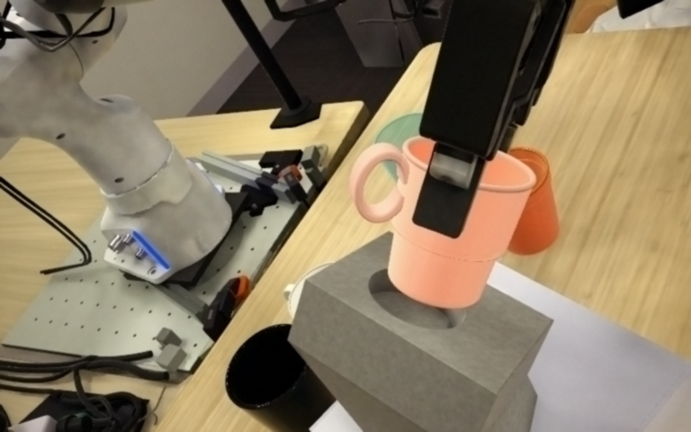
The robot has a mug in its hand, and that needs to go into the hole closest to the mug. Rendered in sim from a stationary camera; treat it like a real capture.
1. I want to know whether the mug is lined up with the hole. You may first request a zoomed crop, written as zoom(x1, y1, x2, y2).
zoom(340, 150, 570, 380)
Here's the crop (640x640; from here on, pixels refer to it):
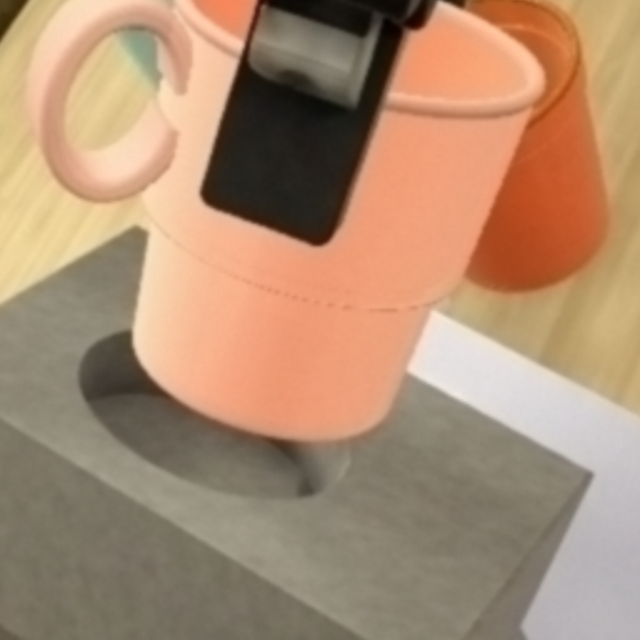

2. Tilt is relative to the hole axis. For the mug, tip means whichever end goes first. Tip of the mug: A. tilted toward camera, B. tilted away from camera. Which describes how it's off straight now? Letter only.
A

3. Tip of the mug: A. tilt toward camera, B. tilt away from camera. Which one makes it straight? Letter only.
B

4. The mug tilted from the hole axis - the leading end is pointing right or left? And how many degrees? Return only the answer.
4° right

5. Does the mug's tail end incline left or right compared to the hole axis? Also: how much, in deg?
4° left
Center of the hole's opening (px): (214, 409)
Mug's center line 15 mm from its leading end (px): (280, 299)
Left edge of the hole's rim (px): (82, 356)
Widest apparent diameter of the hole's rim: 286 px
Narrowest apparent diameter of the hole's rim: 144 px
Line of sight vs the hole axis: 60°
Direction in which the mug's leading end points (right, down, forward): [-0.20, 0.89, 0.40]
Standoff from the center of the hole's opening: 10.3 mm
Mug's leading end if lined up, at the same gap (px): (232, 362)
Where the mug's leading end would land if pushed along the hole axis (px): (240, 420)
